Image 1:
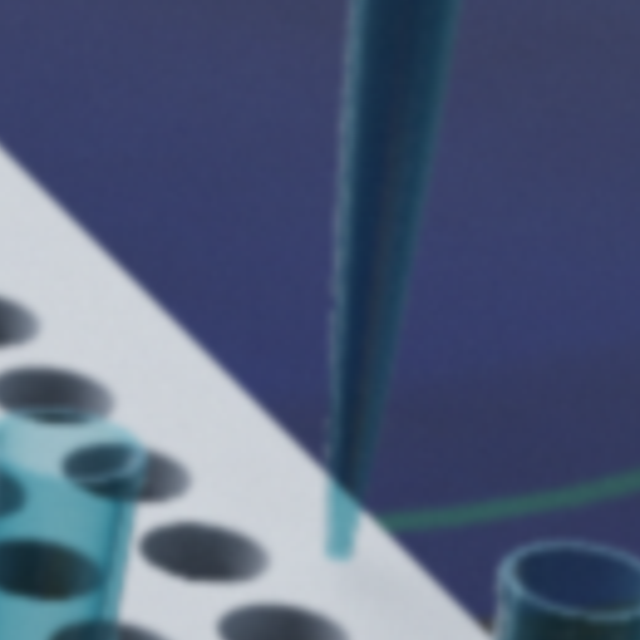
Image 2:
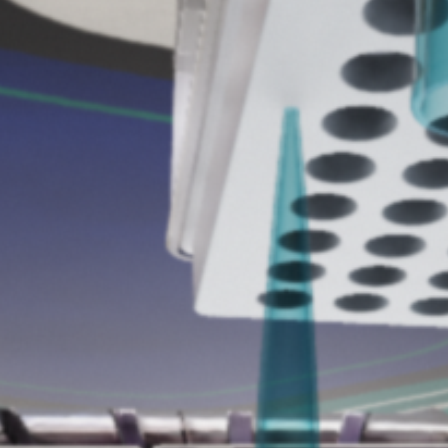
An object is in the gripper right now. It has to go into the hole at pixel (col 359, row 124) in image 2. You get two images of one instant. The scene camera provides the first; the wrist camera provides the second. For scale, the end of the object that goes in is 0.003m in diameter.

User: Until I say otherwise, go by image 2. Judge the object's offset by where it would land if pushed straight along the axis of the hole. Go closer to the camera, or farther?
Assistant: Farther.
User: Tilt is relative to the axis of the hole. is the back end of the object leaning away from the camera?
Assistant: yes
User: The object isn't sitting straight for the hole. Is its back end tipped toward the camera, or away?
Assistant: Away
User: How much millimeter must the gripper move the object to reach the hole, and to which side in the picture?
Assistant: 6.7 mm to the right
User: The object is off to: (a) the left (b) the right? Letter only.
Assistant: a
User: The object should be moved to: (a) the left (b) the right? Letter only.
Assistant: b
